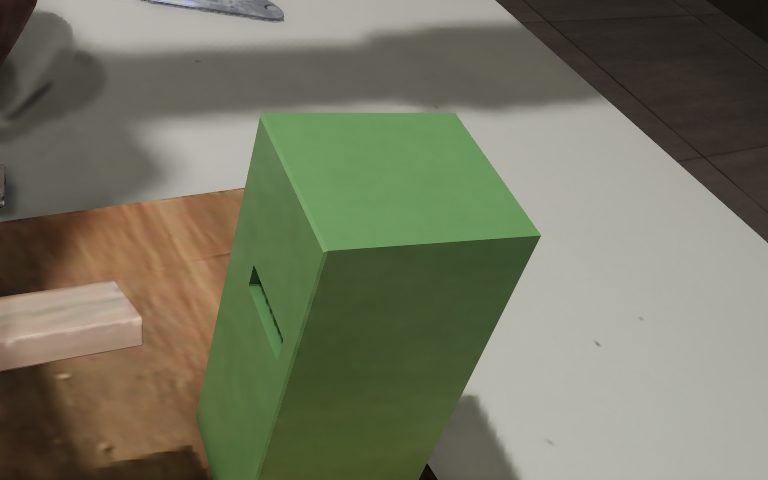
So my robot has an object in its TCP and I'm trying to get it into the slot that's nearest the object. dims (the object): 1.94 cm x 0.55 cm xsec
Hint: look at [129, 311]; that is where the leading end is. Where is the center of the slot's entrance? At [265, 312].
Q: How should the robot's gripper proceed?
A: Swing the object's rear end 4 degrees up in the image, pivoting on its leading end. Turn it 25 degrees clockwise, as seen from its rear end. Shift the object 0.0026 m down in the image and 0.0016 m away from the camera. Then slide it straight in.
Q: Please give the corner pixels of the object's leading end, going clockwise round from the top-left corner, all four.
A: [114, 279], [143, 317], [144, 346], [116, 306]
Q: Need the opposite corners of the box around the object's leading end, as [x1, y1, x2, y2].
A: [114, 279, 144, 346]
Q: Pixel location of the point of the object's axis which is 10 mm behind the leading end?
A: [71, 320]
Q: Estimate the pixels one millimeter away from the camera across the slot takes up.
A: 1.6
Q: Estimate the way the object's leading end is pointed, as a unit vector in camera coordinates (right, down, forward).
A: [0.87, -0.13, 0.48]
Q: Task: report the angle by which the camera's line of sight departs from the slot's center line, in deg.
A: 71 degrees
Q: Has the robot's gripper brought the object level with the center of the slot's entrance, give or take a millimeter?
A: No
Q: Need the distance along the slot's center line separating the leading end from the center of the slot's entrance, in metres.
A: 0.0261 m
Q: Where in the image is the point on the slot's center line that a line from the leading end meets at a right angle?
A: [128, 325]
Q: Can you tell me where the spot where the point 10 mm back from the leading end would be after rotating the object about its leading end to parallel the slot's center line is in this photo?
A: [71, 316]
